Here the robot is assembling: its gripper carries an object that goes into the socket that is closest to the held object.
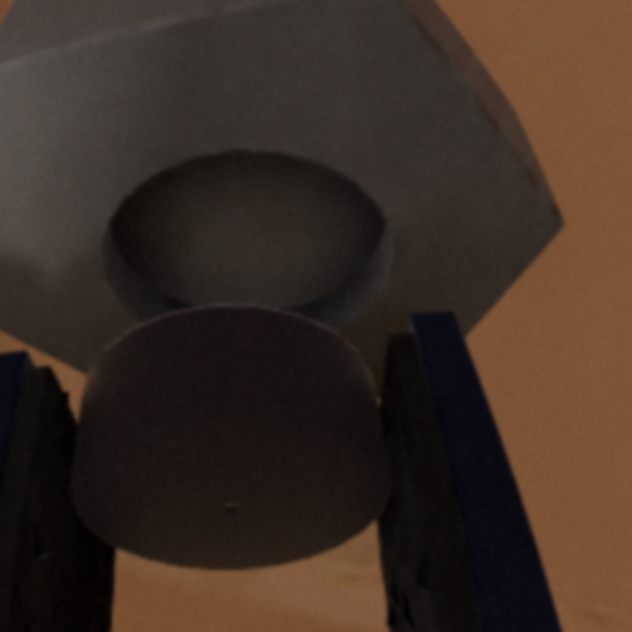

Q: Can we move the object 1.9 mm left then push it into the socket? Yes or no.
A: No. That move goes the wrong way. Tilt the object's back end 5 deg away from the camera, pivoting on its leading end. Shift the object 1.9 mm right. Then guide it straight in.
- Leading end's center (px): (228, 406)
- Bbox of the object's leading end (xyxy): [81, 302, 375, 482]
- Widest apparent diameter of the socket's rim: 293 px
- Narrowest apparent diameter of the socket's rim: 201 px
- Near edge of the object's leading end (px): (226, 301)
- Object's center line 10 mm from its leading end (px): (231, 498)
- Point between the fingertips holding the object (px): (231, 433)
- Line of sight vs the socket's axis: 47 deg
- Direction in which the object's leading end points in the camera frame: [-0.03, -0.82, 0.57]
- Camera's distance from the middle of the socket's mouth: 7.9 cm
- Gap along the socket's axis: 18.5 mm
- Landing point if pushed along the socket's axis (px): (230, 264)
